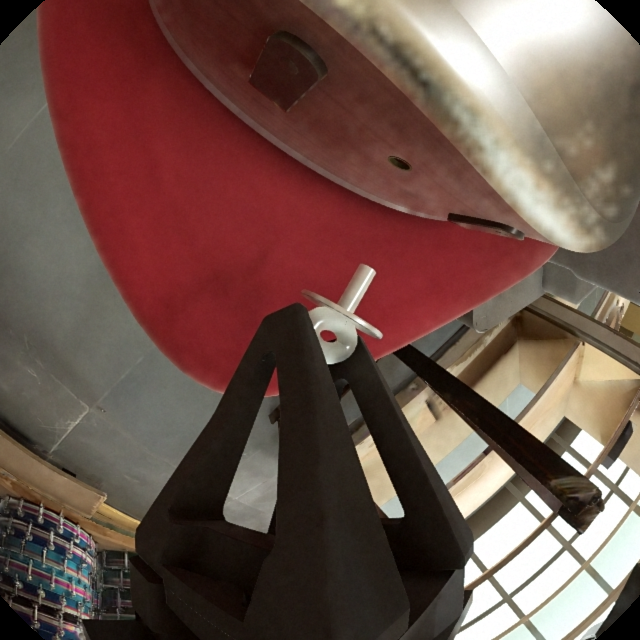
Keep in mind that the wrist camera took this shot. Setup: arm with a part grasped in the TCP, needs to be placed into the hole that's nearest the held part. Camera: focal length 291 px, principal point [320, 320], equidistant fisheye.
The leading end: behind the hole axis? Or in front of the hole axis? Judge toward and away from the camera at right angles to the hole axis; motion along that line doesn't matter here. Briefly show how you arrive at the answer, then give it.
Leading end at [367, 268], hole at [399, 164]
Gap along the axis ≈ 33.0 mm
Pushed straight in, it lands at [413, 174]
Its miss has a component of 3.3 px away from the viewer
Scale that way ≈ 1.12 px/mm
Offset = 3.3 / 1.12 = 2.9 mm
Answer: Behind
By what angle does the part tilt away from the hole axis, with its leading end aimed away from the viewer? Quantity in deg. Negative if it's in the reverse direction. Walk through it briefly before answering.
If it were straight, the part would be seen about 90° from end-on
It's seen about 76° from end-on
Its rear end leans 90 - 76 = 14° toward the viewer, so its leading end points away from the viewer
Answer: 14
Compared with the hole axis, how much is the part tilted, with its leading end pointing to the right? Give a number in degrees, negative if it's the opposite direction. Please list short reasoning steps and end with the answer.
Leading end at [367, 268]
20 mm back along its center line: [334, 326]
If it were straight, that would be at [338, 326]
The difference has a component of 3.7 px to the left
At about 3.31 px/mm, that's 3.7 / 3.31 = 1.1 mm
Its rear end leans asin(1.1 / 20) = 3° that way, so its leading end points to the right
Answer: 3
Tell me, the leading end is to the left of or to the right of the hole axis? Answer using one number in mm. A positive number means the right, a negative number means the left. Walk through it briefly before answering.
Leading end at [367, 268], hole at [399, 164]
Gap along the axis ≈ 33.0 mm
Pushed straight in, it lands at [413, 174]
Its miss has a component of 17.2 px to the right
Scale that way ≈ 3.33 px/mm
Offset = 17.2 / 3.33 = 5.2 mm
Answer: 5.2
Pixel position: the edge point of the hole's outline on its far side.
[398, 167]
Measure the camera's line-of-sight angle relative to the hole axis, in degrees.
69 degrees
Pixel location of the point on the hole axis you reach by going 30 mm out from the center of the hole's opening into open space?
[356, 251]
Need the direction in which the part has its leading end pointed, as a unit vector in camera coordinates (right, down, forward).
[0.50, -0.87, 0.01]
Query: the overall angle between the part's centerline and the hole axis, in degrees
14 degrees
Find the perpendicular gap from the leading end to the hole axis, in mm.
5.9 mm
